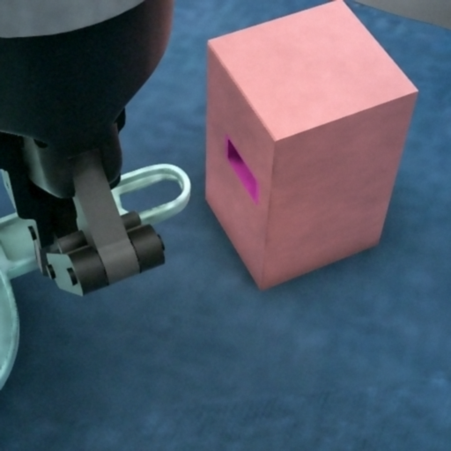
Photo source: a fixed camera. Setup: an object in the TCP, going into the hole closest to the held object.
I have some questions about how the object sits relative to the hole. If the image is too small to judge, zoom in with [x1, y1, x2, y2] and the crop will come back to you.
[100, 80, 320, 300]
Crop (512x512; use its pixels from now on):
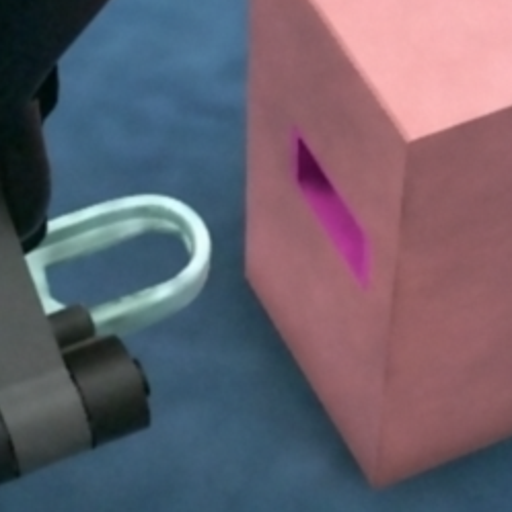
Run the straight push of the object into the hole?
No. Roll the object 12.0° counterclockwise, as seen from its rear end. Shift the object 2.8 mm down in the image and 5.4 mm closer to the camera. Then slide it straight in.
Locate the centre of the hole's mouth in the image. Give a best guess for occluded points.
[329, 207]
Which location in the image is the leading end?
[204, 234]
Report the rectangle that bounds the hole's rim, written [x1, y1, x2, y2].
[296, 134, 365, 281]
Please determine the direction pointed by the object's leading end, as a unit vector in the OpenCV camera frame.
[0.89, -0.36, 0.27]
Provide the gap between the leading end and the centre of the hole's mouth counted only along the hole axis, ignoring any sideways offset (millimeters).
21.0 mm
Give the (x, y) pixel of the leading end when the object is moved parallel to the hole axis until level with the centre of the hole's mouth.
[315, 195]
